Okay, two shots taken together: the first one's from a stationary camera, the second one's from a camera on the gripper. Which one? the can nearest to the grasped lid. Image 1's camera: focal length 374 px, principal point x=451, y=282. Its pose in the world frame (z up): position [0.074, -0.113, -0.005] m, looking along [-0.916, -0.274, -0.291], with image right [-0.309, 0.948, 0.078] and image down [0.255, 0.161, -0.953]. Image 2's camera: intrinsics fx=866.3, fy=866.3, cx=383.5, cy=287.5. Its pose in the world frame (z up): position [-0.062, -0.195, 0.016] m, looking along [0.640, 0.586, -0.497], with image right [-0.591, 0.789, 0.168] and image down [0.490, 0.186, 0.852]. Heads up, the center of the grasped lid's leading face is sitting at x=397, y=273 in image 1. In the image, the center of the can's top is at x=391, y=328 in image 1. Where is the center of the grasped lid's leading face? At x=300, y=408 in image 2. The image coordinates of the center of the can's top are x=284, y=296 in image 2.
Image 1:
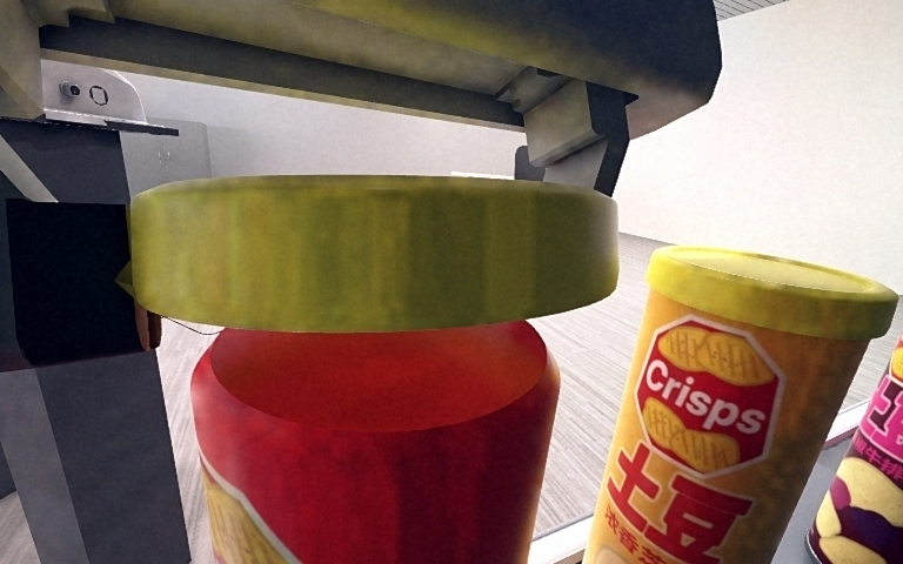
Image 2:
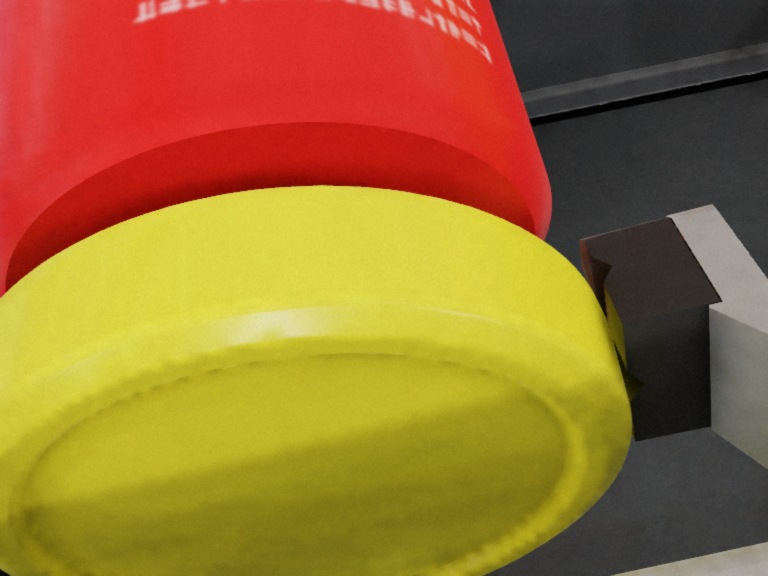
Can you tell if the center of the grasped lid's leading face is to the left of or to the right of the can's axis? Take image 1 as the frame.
right

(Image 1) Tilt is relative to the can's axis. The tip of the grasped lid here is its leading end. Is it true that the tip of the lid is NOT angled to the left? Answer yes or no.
yes

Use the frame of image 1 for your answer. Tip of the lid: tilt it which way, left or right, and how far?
3° to the left

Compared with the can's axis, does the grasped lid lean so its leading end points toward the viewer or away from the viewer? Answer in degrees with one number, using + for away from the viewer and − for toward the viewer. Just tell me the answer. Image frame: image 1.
-8

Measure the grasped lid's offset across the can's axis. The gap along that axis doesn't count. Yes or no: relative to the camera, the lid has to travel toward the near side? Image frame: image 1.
No

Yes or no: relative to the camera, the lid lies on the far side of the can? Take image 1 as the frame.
No
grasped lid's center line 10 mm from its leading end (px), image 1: x=396, y=217
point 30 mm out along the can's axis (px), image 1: x=396, y=172
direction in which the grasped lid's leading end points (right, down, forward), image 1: [0.00, 0.99, 0.16]
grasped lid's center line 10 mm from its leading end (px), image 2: x=307, y=486
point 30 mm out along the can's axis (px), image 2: x=316, y=548
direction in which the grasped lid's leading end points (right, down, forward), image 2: [-0.14, -0.77, 0.62]
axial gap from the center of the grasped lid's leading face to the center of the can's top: 13 mm
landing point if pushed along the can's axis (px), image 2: x=287, y=314
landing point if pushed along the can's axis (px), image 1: x=395, y=338

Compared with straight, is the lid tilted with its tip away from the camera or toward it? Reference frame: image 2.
It's tilted with its tip away from the camera.

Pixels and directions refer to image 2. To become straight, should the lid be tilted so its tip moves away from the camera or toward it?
It should be tilted so its tip moves toward the camera.
